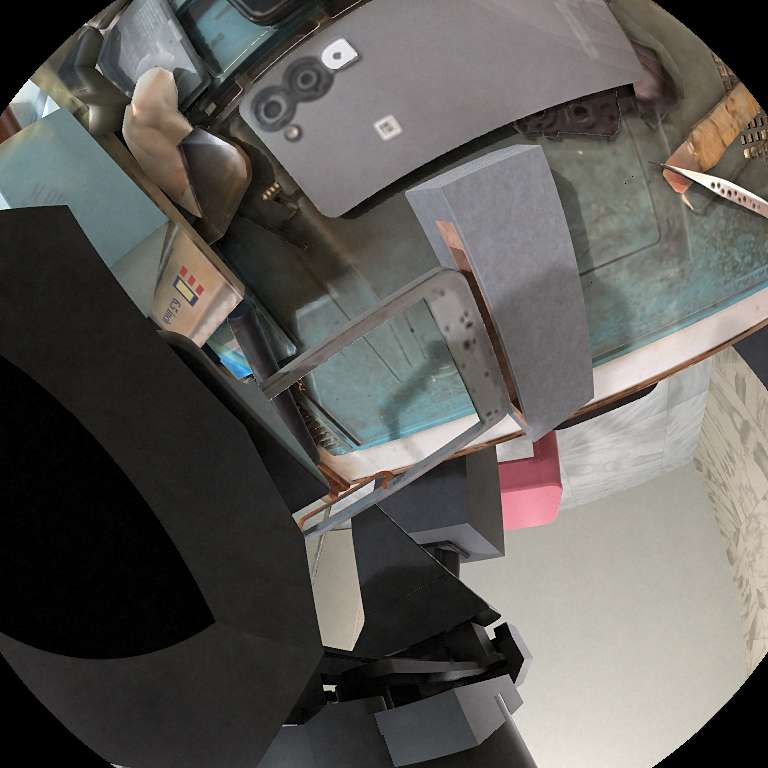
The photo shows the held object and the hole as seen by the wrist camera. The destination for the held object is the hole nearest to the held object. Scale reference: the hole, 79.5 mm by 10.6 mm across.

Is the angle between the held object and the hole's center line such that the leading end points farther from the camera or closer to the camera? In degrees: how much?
3 degrees farther
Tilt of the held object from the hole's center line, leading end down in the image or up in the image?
Up
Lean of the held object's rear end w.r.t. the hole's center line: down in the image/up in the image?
Down
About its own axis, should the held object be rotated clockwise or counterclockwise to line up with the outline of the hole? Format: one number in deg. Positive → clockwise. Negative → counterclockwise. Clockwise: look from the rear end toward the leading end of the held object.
-1
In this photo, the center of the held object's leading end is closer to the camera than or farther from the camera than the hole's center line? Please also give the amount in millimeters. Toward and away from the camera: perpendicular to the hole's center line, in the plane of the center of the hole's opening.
0.4 mm farther
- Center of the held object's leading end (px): (489,345)
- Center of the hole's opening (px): (494,341)
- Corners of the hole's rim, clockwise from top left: (448,245), (463,250), (522,414), (510,402)
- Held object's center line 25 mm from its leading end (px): (436,382)
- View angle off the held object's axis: 72 degrees
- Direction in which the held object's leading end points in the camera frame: [0.83, -0.56, -0.02]
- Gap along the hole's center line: 2.4 mm
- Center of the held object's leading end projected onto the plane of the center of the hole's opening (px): (494,342)
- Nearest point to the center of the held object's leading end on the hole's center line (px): (488,344)
